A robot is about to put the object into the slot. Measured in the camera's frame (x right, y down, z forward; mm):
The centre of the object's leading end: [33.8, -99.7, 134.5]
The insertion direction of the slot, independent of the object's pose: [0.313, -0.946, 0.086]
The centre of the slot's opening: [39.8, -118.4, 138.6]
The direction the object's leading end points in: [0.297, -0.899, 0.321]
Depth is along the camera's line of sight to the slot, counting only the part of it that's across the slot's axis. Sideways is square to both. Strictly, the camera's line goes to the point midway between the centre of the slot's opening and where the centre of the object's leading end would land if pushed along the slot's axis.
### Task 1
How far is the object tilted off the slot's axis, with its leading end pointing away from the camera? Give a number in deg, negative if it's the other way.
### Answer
14

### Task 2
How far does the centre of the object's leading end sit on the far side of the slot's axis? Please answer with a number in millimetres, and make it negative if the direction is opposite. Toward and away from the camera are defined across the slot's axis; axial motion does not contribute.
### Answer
-2

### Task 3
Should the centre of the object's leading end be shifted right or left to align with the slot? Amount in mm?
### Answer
0 mm
